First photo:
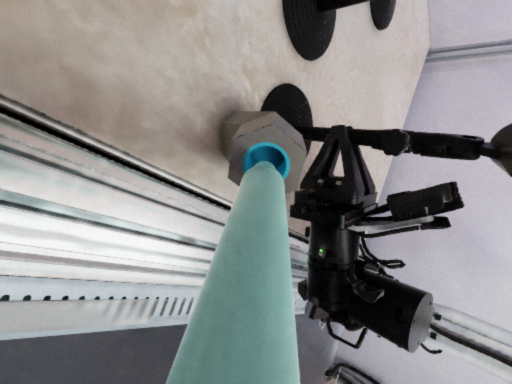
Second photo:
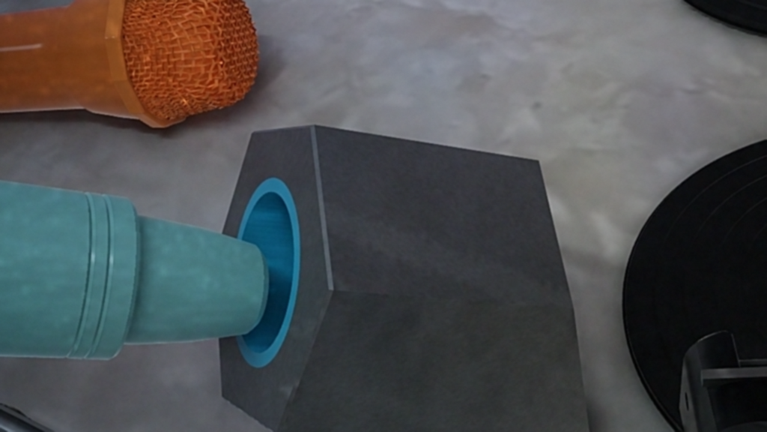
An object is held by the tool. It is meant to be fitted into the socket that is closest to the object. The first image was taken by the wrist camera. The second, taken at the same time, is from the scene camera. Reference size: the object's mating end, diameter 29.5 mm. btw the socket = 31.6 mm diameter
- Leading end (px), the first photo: (264, 170)
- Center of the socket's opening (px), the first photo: (265, 165)
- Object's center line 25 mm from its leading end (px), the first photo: (262, 184)
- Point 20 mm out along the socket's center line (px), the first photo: (264, 175)
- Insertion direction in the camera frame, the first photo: [0.09, -0.45, 0.89]
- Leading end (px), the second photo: (255, 289)
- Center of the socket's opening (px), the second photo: (262, 271)
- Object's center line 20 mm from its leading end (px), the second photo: (152, 280)
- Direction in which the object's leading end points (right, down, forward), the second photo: [0.89, 0.11, 0.45]
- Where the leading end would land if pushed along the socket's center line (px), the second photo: (263, 290)
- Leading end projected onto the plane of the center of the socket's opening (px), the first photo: (264, 170)
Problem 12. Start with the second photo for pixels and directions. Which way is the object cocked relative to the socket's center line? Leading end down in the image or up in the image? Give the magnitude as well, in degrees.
0.6 degrees down
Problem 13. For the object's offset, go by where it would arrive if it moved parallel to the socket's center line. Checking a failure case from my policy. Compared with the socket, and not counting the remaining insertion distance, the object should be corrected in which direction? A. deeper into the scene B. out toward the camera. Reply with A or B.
A
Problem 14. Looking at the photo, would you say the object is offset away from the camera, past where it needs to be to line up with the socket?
No
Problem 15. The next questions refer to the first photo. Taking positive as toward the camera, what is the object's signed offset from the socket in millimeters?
-4 mm
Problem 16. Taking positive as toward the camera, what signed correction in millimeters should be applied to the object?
+4 mm
